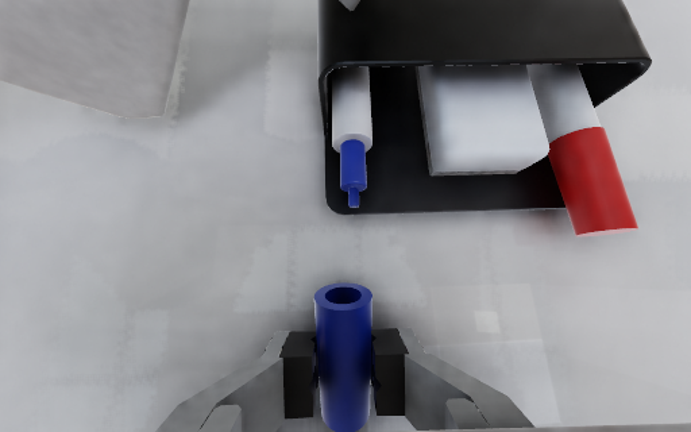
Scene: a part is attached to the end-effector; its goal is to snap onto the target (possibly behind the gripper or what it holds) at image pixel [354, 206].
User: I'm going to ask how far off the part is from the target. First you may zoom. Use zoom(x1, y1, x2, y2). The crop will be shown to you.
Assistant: zoom(200, 160, 470, 430)
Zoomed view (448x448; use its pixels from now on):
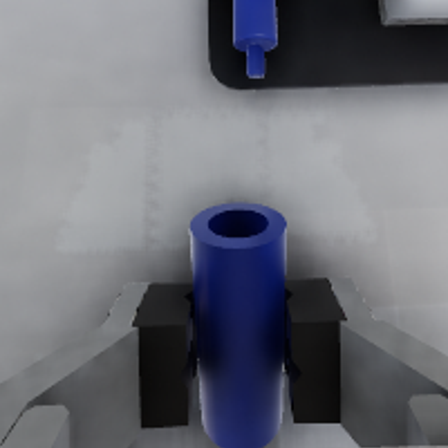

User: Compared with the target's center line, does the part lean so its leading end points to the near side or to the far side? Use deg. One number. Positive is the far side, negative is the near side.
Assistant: -22

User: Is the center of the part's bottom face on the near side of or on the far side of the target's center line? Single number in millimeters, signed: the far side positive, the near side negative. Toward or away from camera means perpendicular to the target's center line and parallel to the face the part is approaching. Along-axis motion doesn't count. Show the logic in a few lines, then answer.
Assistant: Leading end at [238, 222], target at [256, 76]
Gap along the axis ≈ 32.8 mm
Pushed straight on, it lands at [234, 64]
Its miss has a component of 12.8 px to the near side
Scale that way ≈ 1.33 px/mm
Offset = 12.8 / 1.33 = 9.6 mm
Answer: -9.6
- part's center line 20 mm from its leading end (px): [240, 315]
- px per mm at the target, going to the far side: 1.2
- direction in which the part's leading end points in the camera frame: [-0.02, -0.99, -0.13]
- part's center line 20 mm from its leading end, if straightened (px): [241, 337]
